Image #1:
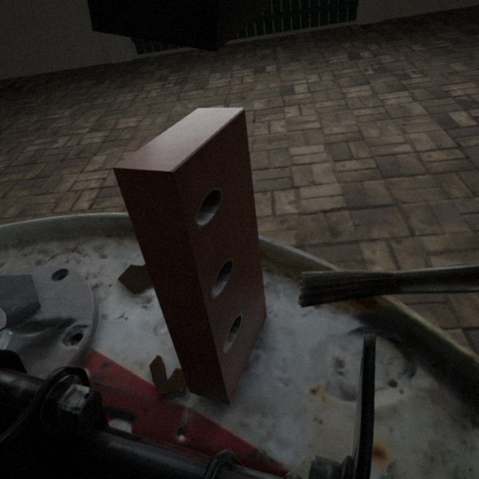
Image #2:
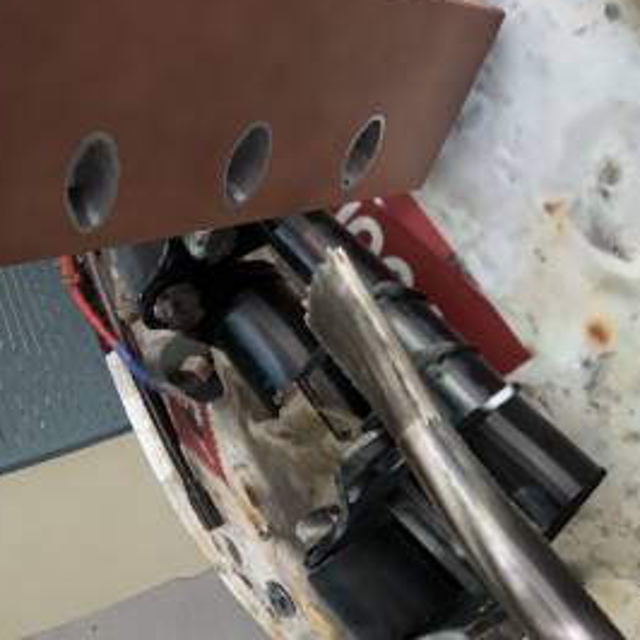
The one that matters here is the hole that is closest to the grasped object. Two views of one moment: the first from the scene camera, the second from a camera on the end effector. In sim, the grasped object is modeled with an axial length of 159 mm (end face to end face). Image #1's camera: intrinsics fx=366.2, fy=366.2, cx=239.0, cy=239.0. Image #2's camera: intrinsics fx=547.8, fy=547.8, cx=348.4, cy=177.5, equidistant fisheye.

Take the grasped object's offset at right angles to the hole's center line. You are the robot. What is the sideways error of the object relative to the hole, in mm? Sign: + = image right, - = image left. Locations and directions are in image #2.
-3 mm

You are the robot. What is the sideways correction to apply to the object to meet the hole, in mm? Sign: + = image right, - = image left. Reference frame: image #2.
+3 mm

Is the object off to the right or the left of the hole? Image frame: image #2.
It's off to the left.

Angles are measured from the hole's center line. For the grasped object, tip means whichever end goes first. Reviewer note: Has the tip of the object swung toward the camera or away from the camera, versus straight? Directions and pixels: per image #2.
The tip has swung 12° away from the camera.

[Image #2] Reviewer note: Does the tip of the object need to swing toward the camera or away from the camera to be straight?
The tip needs to swing 12° toward the camera.

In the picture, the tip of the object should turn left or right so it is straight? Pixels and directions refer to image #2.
left

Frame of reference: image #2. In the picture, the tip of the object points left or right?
right
